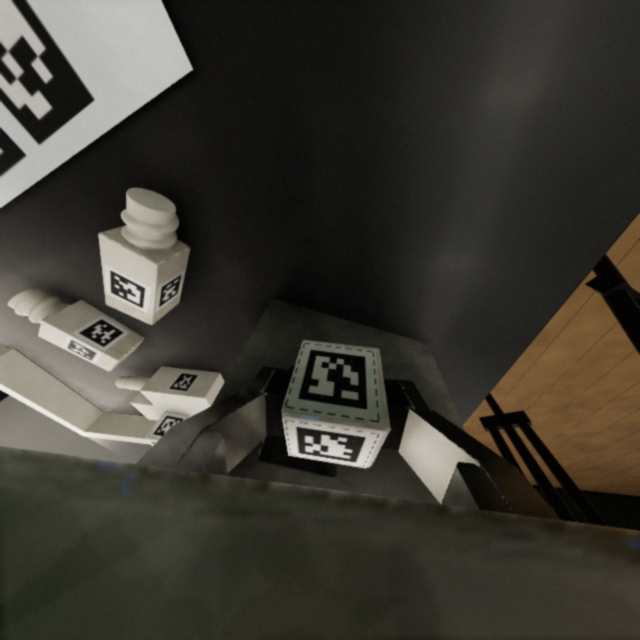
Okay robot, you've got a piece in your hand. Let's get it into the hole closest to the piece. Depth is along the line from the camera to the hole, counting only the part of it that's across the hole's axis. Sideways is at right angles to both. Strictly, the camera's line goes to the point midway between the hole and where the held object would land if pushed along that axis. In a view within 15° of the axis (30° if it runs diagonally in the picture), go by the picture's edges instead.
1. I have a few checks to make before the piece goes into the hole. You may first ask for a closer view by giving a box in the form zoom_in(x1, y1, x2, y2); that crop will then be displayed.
zoom_in(220, 330, 410, 520)
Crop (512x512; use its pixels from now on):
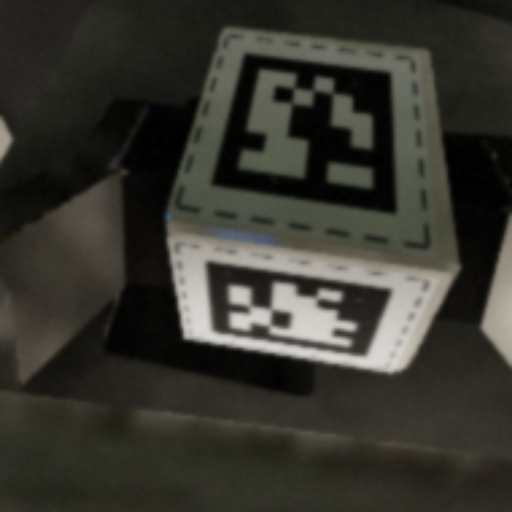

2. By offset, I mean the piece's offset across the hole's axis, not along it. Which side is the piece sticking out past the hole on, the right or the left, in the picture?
right

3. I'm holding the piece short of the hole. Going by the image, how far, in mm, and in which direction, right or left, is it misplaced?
8 mm, right

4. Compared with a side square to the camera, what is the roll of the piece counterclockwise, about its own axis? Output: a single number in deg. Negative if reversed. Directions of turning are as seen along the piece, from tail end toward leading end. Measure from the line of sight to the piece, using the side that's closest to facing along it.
3.0
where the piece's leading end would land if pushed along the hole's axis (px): (281, 273)
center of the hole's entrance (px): (227, 259)

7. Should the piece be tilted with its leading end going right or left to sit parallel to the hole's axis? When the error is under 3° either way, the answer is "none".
left
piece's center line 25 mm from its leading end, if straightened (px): (362, 156)
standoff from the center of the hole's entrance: 12 mm
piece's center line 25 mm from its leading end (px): (315, 145)
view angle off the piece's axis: 26.1°
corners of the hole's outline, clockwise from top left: (161, 151), (322, 193), (313, 399), (99, 351)
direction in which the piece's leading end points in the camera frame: [-0.03, 0.79, 0.61]
